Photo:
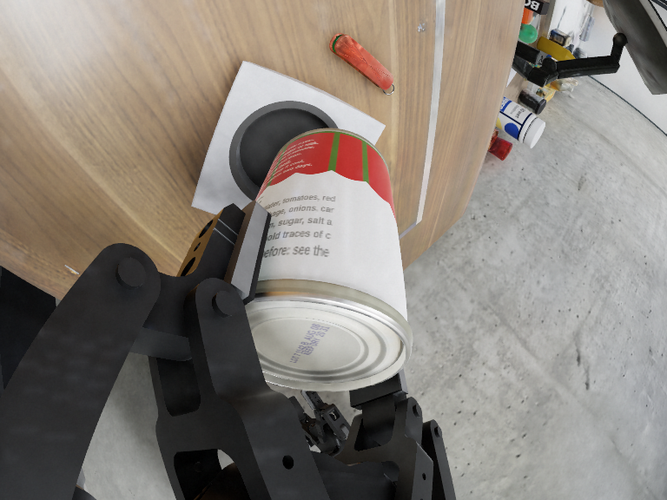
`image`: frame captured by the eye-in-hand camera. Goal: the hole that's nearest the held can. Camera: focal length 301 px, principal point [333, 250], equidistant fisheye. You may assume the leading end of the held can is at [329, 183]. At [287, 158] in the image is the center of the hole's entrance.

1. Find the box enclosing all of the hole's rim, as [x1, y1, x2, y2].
[236, 108, 337, 204]
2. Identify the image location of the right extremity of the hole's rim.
[338, 149]
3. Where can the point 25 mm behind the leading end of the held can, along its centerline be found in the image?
[325, 210]
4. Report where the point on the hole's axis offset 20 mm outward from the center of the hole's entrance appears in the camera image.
[287, 168]
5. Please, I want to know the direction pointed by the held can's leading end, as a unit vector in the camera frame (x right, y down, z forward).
[0.07, -0.70, 0.71]
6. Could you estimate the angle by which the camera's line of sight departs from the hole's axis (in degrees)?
17
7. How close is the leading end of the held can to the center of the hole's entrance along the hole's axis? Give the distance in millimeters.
40.6 mm
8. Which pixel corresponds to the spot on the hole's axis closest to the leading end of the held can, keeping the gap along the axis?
[287, 180]
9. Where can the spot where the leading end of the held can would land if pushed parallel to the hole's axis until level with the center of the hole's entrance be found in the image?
[321, 161]
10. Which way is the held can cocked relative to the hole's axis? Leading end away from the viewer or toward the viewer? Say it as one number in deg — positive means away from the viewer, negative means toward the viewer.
-8
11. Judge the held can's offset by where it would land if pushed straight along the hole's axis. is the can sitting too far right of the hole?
yes
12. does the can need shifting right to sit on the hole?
no
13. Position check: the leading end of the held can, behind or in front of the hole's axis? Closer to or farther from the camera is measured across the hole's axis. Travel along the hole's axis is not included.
Behind
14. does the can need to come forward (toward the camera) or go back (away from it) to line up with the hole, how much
forward, 6.8 mm
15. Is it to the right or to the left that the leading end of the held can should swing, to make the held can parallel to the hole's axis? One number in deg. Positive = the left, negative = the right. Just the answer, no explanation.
+13
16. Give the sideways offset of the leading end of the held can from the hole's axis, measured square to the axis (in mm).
23.2
